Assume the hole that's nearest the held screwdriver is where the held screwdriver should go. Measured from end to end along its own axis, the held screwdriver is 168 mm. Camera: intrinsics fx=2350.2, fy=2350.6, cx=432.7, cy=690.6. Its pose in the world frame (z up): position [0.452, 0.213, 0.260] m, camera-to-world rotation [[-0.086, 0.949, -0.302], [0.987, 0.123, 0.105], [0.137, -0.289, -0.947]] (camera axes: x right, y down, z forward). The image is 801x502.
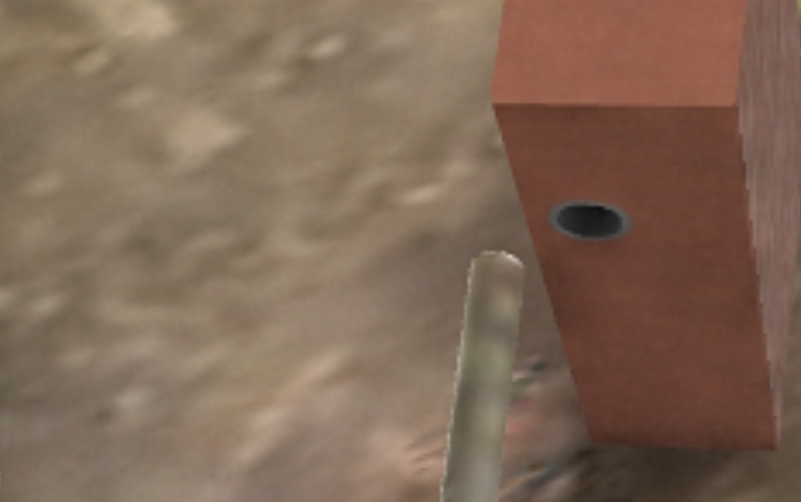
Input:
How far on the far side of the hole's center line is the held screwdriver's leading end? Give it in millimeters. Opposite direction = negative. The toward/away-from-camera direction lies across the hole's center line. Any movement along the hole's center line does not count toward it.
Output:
5.9
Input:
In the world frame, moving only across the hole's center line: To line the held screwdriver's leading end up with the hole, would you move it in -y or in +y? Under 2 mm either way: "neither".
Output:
+y
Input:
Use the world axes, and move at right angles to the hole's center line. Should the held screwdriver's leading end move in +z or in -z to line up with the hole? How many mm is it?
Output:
6.9 mm +z
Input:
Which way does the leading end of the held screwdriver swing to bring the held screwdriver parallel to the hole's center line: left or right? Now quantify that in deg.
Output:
1° left
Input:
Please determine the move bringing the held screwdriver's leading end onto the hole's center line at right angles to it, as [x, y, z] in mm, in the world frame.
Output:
[0.4, 7.8, 6.9]
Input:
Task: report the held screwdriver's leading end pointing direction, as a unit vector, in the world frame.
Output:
[-1.00, 0.06, -0.02]
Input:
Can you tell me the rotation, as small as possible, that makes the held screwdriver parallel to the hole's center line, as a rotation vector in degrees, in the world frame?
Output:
[0, 1, 1]
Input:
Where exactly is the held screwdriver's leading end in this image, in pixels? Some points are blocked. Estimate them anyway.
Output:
(499,261)
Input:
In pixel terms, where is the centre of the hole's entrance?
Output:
(589,220)
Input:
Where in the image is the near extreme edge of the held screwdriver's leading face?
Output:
(500,247)
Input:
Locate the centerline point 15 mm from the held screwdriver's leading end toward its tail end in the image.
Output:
(479,392)
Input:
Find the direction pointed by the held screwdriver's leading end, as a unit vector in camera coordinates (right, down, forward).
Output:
[0.14, -0.94, 0.32]
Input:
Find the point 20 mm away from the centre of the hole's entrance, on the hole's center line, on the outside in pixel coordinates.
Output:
(567,401)
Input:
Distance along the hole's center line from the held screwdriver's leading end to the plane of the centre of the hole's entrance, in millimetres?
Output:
2.6 mm
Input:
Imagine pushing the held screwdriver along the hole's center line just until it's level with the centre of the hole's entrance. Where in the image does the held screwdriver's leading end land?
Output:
(502,239)
